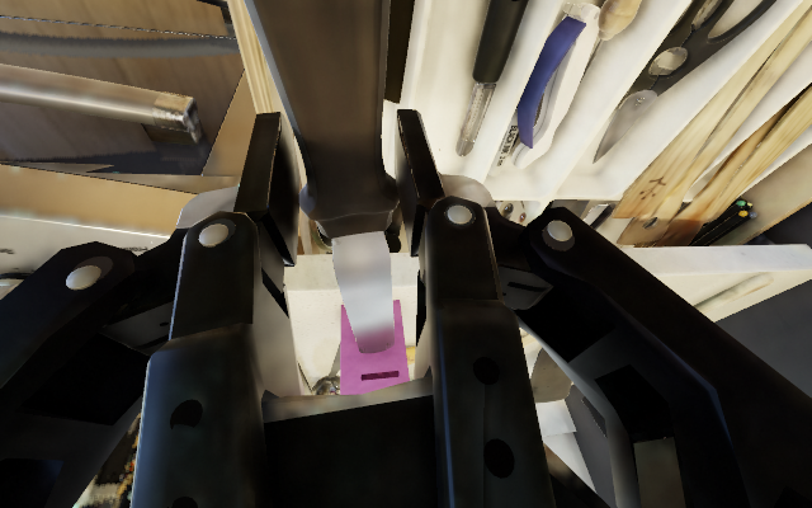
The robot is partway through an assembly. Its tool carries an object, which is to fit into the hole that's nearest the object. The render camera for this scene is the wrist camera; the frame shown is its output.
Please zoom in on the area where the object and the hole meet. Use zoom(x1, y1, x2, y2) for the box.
zoom(310, 280, 440, 410)
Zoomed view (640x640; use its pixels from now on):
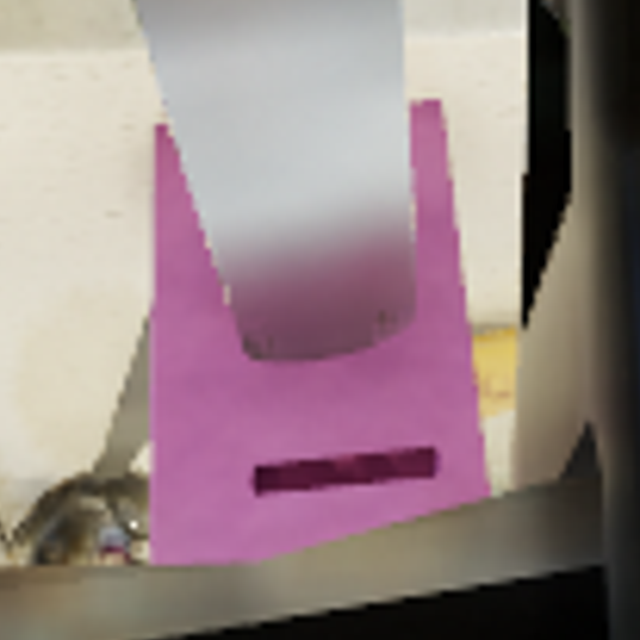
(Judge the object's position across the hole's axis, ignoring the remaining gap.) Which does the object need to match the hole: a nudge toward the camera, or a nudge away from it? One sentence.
It needs a nudge toward the camera.
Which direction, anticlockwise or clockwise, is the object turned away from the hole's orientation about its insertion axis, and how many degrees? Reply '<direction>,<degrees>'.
anticlockwise,6
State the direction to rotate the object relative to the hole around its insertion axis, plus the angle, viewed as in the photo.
clockwise, 6°
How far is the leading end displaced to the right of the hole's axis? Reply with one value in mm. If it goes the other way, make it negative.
-1.1
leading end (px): [332, 354]
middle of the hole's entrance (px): [346, 470]
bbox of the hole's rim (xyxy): [251, 446, 439, 495]
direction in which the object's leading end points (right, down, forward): [-0.03, 0.59, 0.81]
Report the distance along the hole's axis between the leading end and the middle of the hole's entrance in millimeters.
Hard to tell from nearly end-on: roughly 2 to 30 mm. A look from the side would help.
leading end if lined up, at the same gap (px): [344, 436]
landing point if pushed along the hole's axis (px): [335, 392]
